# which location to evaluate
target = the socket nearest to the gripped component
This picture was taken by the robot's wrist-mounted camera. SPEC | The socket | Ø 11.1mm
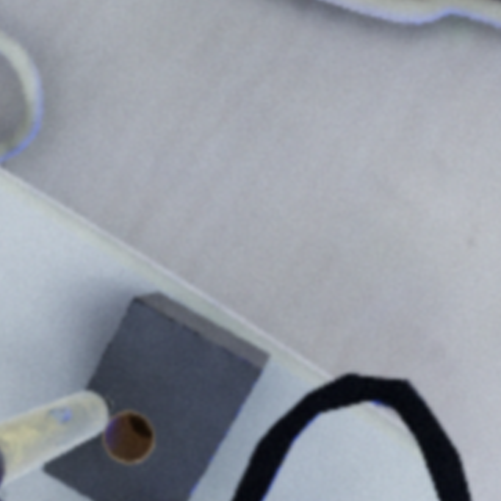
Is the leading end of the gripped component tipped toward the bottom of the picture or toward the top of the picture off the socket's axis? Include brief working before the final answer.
Leading end at x=99, y=408
50 mm back along its center line: x=29, y=439
If it were straight, that would be at x=41, y=448
The difference has a component of 8.0 px toward the top of the picture
At about 5.62 px/mm, that's 8.0 / 5.62 = 1.4 mm
Its rear end leans asin(1.4 / 50) = 2° that way, so its leading end points toward the bottom of the picture
=> down
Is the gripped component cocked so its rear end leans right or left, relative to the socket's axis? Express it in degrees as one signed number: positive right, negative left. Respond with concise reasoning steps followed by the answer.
Leading end at x=99, y=408
50 mm back along its center line: x=29, y=439
If it were straight, that would be at x=41, y=448
The difference has a component of 12.4 px left
At about 5.52 px/mm, that's 12.4 / 5.52 = 2.2 mm
Its rear end leans asin(2.2 / 50) = 3° that way, so its leading end points right
=> -3
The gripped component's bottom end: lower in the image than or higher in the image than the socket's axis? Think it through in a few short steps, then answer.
Leading end at x=99, y=408, socket at x=128, y=437
Gap along the axis ≈ 8.5 mm
Pushed straight in, it lands at x=107, y=402
Its miss has a component of 33.6 px toward the top of the picture
Scale that way ≈ 4.35 px/mm
Offset = 33.6 / 4.35 = 7.7 mm
=> higher
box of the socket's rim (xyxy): [105, 413, 152, 461]
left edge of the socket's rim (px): x=104, y=436
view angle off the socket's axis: 14°
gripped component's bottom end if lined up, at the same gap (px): x=122, y=444
